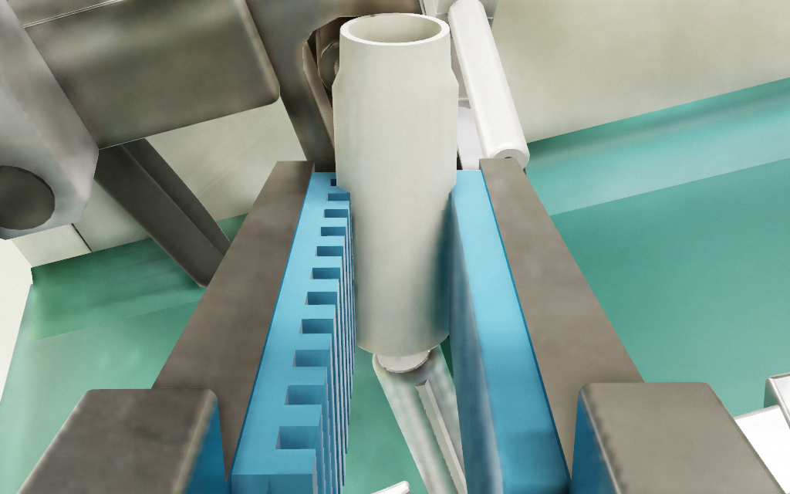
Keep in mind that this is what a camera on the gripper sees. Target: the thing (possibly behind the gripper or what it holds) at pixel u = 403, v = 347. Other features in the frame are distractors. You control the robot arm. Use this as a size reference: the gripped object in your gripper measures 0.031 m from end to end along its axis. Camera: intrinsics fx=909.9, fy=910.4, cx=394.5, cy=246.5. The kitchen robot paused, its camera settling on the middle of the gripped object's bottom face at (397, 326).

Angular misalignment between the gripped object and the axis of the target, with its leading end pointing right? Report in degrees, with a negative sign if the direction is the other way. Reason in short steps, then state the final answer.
Leading end at (397, 326)
30 mm back along its center line: (394, 34)
If it were straight, that would be at (306, 90)
The difference has a component of 106.7 px right
At about 12.33 px/mm, that's 106.7 / 12.33 = 8.7 mm
Its back end leans asin(8.7 / 30) = 17° that way, so its leading end points left
Answer: -17
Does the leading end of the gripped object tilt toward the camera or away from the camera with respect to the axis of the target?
Toward
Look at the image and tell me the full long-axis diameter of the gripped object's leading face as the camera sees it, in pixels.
109 px
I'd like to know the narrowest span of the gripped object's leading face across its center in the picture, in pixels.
63 px
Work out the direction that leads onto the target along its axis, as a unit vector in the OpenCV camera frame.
[0.24, 0.67, 0.70]
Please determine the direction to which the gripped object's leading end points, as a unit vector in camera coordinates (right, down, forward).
[0.01, 0.86, 0.51]
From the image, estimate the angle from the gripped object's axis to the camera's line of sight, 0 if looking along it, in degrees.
55°
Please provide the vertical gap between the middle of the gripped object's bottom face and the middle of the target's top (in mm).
3.9 mm
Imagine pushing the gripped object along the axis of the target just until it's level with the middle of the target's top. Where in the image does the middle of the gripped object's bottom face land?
(406, 349)
